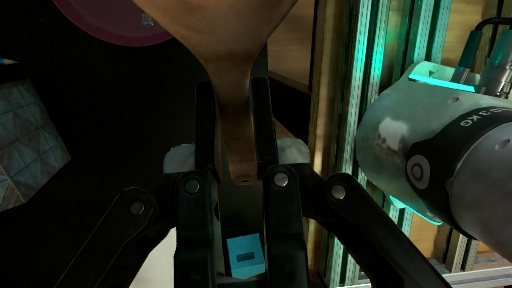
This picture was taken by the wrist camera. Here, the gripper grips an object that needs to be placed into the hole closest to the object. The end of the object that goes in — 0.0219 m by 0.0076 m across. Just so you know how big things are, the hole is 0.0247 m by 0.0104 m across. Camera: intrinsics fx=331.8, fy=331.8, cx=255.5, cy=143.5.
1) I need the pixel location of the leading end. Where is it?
(245, 181)
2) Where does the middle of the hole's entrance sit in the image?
(245, 256)
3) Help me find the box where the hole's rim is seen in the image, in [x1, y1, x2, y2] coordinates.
[235, 251, 255, 262]
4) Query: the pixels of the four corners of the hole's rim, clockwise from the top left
(235, 255), (253, 251), (255, 258), (236, 262)
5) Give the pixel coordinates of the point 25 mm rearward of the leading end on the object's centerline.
(244, 175)
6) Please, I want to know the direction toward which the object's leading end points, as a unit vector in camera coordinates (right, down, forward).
[0.00, 0.29, 0.96]
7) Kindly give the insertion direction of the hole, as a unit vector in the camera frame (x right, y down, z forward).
[0.01, 0.66, 0.75]
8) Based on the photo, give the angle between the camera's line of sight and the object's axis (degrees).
11
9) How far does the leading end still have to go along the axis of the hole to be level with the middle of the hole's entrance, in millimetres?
Unclear at this size: roughly 147 to 195 mm. A closer look would settle it.
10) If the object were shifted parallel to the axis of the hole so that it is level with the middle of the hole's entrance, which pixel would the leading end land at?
(249, 257)
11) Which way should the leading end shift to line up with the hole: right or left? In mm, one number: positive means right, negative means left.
-6.1
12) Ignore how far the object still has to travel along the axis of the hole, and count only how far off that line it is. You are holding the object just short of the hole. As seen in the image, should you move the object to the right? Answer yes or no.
No
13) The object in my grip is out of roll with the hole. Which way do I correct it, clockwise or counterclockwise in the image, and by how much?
Counterclockwise, by 7°.
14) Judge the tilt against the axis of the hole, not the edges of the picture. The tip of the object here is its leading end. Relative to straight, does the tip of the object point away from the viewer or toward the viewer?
away
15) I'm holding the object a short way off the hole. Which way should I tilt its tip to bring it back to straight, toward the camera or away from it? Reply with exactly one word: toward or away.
toward
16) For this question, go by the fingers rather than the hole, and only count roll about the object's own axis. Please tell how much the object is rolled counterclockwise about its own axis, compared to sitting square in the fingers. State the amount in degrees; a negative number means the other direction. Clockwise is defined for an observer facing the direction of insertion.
0
